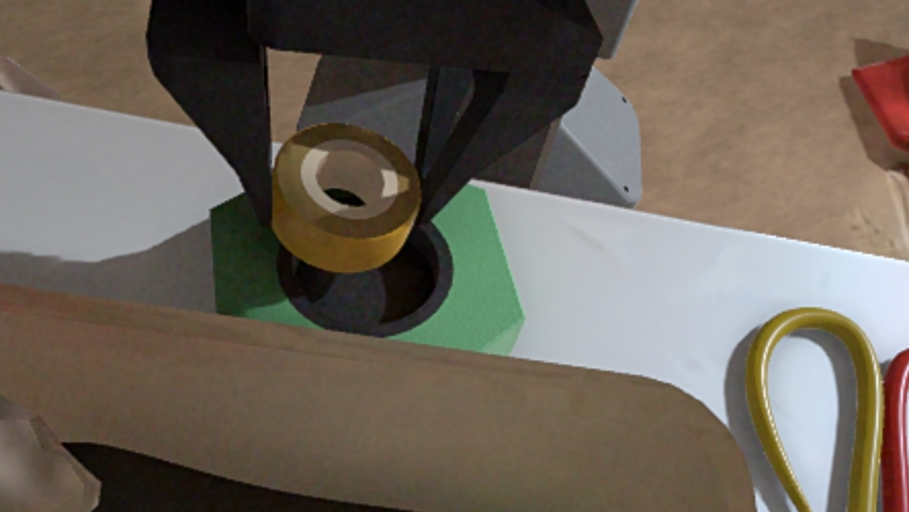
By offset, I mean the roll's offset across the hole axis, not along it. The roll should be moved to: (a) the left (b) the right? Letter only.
b
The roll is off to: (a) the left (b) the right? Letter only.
a
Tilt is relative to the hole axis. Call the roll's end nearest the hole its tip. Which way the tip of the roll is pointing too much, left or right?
It points too much to the left.
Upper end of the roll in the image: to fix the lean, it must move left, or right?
left
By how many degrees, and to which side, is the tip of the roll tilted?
9° to the left
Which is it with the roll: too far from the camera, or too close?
Too far from the camera, 13 mm.
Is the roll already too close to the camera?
No
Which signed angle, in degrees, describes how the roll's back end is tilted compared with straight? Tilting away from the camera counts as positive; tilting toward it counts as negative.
-3°
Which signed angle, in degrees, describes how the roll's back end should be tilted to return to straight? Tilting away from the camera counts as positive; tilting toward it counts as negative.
+3°
